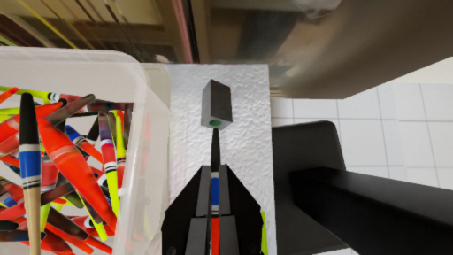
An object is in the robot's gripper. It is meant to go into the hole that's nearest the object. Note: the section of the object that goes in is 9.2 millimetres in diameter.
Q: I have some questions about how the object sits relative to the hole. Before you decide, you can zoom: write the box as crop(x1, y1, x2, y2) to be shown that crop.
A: crop(150, 90, 250, 190)
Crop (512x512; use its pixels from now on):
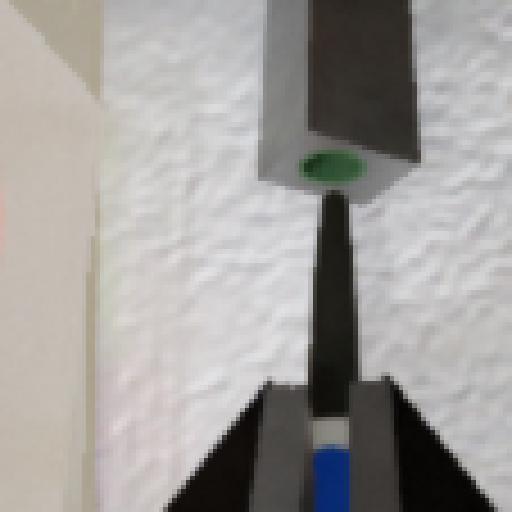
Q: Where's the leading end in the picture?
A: [334, 194]
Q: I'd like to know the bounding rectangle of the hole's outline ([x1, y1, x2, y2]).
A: [303, 153, 359, 181]
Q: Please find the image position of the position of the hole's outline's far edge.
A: [331, 181]
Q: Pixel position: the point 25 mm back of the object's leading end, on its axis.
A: [334, 321]
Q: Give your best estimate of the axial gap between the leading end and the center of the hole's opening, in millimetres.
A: 4.3
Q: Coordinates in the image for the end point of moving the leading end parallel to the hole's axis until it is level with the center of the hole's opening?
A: [334, 175]
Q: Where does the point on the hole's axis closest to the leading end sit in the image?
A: [331, 187]
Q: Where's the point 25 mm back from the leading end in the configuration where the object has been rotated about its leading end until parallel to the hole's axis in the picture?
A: [334, 321]
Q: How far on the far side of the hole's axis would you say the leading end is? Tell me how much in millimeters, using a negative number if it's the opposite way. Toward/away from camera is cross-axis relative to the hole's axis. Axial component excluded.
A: 2.9
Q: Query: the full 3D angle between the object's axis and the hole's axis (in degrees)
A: 0.5
